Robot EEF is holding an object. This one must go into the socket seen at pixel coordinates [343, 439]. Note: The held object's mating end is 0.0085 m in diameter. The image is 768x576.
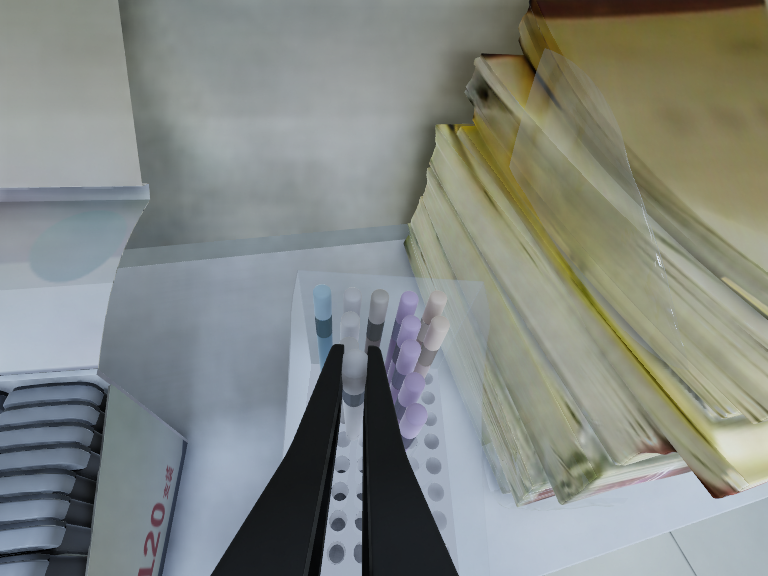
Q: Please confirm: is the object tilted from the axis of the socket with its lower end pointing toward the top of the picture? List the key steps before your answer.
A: Lower end at (353, 433)
50 mm back along its center line: (353, 418)
If it were straight, that would be at (356, 404)
The difference has a component of 13.4 px toward the bottom of the picture
At about 2.05 px/mm, that's 13.4 / 2.05 = 6.5 mm
Its tail end leans asin(6.5 / 50) = 7° that way, so its lower end points toward the top of the picture
Final answer: yes

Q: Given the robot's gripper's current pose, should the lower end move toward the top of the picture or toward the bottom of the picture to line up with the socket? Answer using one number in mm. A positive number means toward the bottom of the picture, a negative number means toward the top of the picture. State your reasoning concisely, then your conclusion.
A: Lower end at (353, 433), socket at (343, 439)
Gap along the axis ≈ 2.4 mm
Pushed straight in, it lands at (352, 434)
Its miss has a component of 4.8 px toward the top of the picture
Scale that way ≈ 1.72 px/mm
Offset = 4.8 / 1.72 = 2.8 mm
Final answer: 2.8

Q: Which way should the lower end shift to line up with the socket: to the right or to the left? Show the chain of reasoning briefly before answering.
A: Lower end at (353, 433), socket at (343, 439)
Gap along the axis ≈ 2.4 mm
Pushed straight in, it lands at (352, 434)
Its miss has a component of 9.4 px to the right
Scale that way ≈ 1.64 px/mm
Offset = 9.4 / 1.64 = 5.7 mm
Final answer: left

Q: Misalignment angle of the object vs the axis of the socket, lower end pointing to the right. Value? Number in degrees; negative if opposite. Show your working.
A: Lower end at (353, 433)
50 mm back along its center line: (353, 418)
If it were straight, that would be at (356, 404)
The difference has a component of 2.0 px to the left
At about 2.04 px/mm, that's 2.0 / 2.04 = 1.0 mm
Its tail end leans asin(1.0 / 50) = 1° that way, so its lower end points to the right
Final answer: 1

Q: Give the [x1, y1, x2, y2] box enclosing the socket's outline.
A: [335, 430, 351, 447]

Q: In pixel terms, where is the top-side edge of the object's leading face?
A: (353, 425)

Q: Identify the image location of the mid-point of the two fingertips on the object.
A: (355, 353)

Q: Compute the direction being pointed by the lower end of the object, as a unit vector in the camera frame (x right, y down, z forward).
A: [-0.08, 0.50, 0.86]
